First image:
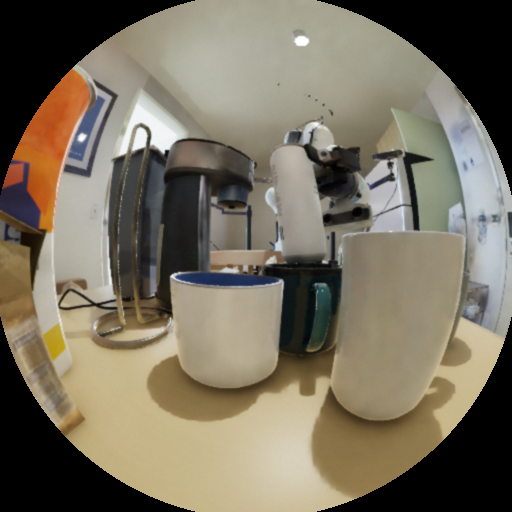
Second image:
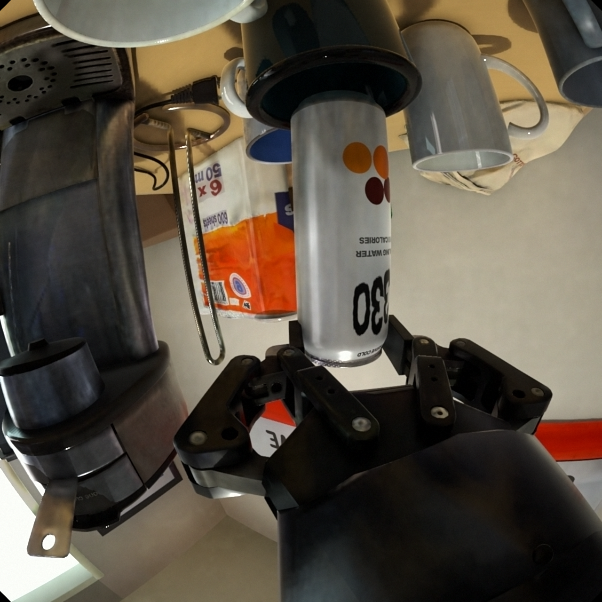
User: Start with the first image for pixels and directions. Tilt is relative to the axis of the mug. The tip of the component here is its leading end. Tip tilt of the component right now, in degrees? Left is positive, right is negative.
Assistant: -5°
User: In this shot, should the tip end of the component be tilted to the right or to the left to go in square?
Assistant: It should be tilted to the left.
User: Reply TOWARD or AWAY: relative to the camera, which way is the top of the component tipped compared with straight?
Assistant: AWAY
